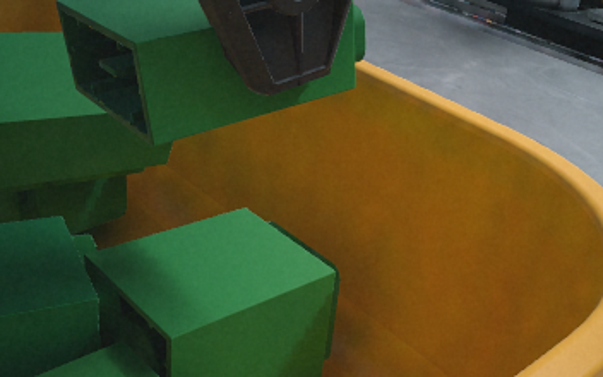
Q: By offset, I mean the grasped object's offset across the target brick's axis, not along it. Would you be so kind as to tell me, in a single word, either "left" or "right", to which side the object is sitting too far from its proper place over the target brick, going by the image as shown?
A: left
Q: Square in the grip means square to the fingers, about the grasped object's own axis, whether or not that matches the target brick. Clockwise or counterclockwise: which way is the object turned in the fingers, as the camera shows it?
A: clockwise
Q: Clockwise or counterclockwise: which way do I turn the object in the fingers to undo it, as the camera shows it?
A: counterclockwise
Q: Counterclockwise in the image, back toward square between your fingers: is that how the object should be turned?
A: Yes
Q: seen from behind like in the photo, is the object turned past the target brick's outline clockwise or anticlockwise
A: clockwise
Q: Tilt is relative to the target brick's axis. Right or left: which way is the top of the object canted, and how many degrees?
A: Left, 9 degrees
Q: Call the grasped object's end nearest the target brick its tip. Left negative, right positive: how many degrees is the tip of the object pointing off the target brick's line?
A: 9°
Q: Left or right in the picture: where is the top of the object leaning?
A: Left
